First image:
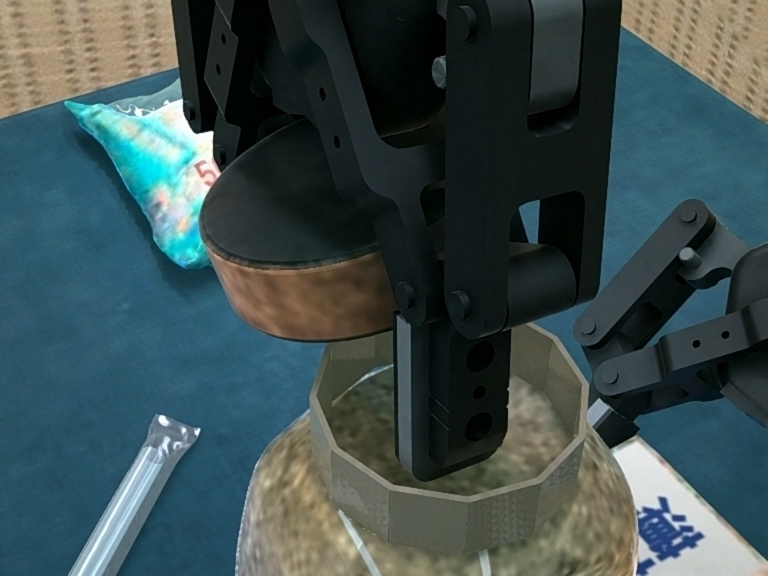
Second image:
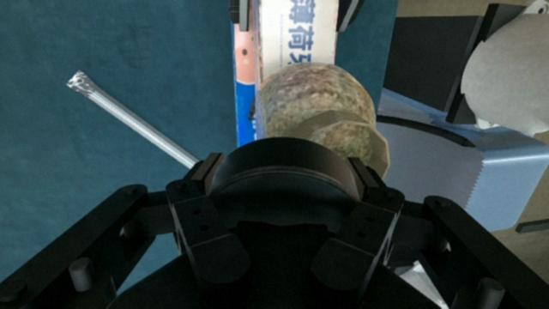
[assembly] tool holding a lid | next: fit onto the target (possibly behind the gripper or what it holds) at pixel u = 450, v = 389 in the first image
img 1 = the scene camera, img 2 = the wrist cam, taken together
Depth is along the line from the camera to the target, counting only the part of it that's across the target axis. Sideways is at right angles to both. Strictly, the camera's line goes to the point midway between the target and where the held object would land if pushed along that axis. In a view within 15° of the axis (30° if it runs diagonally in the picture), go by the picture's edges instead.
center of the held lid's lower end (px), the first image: [369, 248]
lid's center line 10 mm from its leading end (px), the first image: [356, 211]
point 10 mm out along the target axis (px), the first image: [453, 356]
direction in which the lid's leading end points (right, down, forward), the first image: [0.27, 0.78, 0.56]
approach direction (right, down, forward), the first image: [-0.02, 0.75, 0.66]
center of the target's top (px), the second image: [340, 171]
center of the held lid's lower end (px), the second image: [283, 192]
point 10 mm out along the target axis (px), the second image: [348, 181]
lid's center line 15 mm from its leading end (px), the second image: [282, 218]
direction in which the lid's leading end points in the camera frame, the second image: [0.05, -0.63, 0.78]
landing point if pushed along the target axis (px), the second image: [277, 177]
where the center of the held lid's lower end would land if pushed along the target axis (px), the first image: [368, 295]
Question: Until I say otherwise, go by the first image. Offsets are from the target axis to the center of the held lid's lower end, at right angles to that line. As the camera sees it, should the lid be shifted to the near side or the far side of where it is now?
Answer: the near side
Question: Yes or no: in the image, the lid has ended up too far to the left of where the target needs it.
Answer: Yes
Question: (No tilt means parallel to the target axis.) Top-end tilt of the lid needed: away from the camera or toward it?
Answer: The top end needs tilting 5° toward the camera.
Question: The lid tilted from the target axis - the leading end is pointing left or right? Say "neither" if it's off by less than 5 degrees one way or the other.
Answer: right
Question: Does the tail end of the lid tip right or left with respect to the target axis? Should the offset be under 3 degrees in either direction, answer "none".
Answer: left
